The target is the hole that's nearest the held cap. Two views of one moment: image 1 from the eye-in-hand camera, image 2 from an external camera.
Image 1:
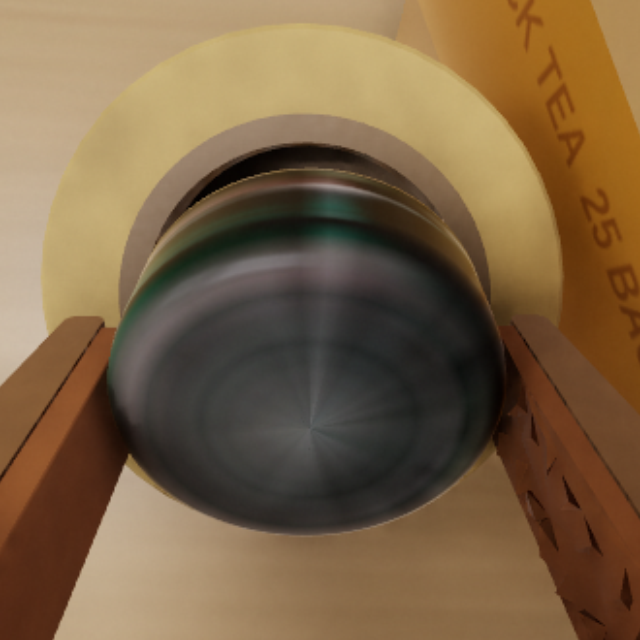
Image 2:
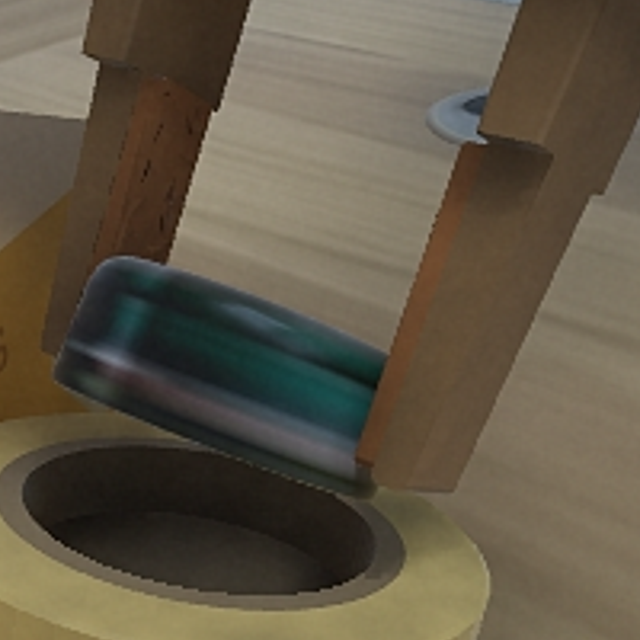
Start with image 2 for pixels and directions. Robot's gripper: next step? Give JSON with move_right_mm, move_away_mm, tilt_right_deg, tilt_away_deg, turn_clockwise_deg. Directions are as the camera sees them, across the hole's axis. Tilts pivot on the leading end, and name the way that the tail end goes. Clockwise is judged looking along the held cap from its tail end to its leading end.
{"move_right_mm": 0.2, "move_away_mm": -0.8, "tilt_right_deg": -11, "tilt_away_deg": -17, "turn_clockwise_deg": 0}
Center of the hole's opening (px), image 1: (307, 310)
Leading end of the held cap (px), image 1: (311, 331)
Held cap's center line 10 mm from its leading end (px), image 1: (311, 384)
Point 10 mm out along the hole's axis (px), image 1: (306, 329)
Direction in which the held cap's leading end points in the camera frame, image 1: [-0.04, -0.57, 0.82]
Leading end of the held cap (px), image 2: (211, 441)
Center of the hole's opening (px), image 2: (200, 511)
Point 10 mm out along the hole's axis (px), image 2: (214, 434)
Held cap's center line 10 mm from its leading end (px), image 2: (241, 362)
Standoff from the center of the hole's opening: 9 mm
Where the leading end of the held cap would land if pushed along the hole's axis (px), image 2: (199, 508)
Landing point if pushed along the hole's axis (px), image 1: (311, 313)
